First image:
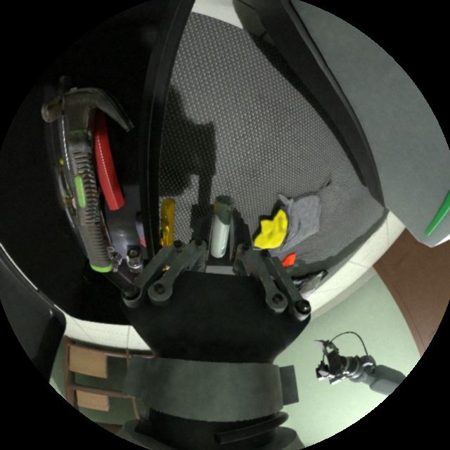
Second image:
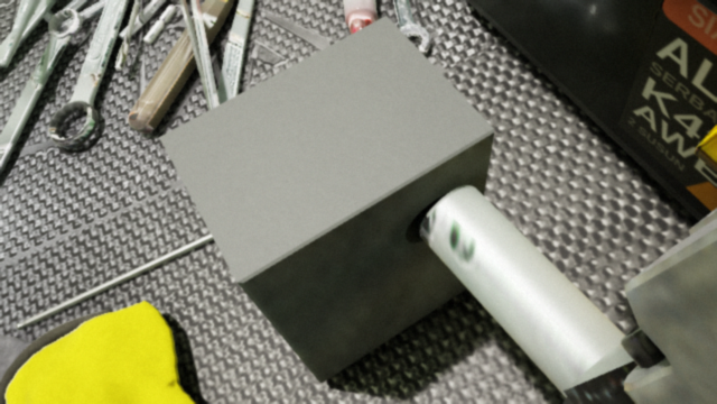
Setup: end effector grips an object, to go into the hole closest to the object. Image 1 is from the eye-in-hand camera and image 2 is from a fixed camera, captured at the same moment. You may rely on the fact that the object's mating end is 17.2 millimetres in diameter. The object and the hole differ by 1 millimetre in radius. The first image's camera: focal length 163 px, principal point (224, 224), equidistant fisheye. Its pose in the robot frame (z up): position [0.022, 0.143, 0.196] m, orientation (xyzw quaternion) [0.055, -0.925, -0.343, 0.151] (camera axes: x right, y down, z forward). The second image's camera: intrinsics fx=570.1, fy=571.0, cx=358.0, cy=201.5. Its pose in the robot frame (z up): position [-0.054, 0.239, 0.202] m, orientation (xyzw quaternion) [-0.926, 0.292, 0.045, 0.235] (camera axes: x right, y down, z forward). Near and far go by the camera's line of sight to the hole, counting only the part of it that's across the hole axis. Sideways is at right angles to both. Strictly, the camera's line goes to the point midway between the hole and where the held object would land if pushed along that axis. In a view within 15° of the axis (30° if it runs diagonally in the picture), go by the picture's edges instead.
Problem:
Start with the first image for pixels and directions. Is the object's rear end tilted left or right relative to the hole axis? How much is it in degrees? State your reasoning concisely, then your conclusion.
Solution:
Leading end at (217, 252)
50 mm back along its center line: (222, 218)
If it were straight, that would be at (226, 219)
The difference has a component of 4.6 px left
At about 1.01 px/mm, that's 4.6 / 1.01 = 4.6 mm
Its rear end leans asin(4.6 / 50) = 5° that way, so its leading end points right
Answer: 5 degrees left
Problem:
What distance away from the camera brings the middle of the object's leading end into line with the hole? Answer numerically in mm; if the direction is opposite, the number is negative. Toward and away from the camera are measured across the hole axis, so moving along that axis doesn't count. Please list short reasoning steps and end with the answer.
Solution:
The first image: leading end at (217, 252), hole at (217, 250)
The second image: leading end at (445, 210), hole at (437, 217)
Let g be the gap along the axis, d the offset away from the first image's camera, and s the offset to the right in the first image
s ≈ 0.4 mm
In the first image it looks -2.6 mm out along the axis: 0.68 g + 0.74 d = -2.6
In the second image it looks -0.1 mm out along the axis: 0.93 g + 0.31 d - 0.2 s = -0.1
Solving: g = 1.7 mm, d = -5.0 mm
Answer: 5.0
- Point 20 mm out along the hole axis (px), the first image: (221, 238)
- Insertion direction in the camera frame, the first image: [-0.21, 0.76, 0.62]
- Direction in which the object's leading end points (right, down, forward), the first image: [-0.12, 0.78, 0.62]
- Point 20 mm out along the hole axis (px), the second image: (489, 281)
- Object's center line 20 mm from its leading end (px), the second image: (505, 272)
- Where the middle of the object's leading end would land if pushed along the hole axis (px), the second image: (441, 205)
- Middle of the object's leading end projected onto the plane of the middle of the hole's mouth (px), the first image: (217, 253)
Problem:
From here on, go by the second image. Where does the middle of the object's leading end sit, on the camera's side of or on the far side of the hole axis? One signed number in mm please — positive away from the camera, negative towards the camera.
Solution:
-4.3
